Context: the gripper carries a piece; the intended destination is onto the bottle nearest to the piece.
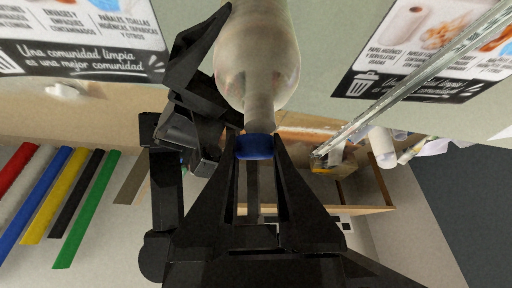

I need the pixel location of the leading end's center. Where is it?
[254, 138]

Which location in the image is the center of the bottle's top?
[260, 128]

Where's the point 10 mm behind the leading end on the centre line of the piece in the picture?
[254, 151]

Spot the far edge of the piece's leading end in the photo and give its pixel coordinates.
[255, 142]

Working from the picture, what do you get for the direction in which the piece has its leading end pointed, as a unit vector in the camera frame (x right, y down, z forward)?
[-0.03, -0.98, 0.21]

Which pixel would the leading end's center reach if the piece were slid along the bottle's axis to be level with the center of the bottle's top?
[254, 131]

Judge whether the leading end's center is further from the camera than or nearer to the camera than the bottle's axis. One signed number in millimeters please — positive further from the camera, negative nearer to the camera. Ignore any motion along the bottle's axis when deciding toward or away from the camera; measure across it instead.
+3.8

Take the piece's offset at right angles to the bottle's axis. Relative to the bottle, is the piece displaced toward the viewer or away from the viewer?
Away from the viewer

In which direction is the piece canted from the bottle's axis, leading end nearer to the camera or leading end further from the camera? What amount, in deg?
16° nearer

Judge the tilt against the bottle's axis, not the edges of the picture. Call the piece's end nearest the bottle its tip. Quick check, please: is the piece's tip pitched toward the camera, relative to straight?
Yes

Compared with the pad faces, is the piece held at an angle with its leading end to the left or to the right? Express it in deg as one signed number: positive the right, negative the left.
0

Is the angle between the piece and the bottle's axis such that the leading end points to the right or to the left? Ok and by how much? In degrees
1° right

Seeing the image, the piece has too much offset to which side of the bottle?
The left

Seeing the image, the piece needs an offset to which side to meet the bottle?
The right
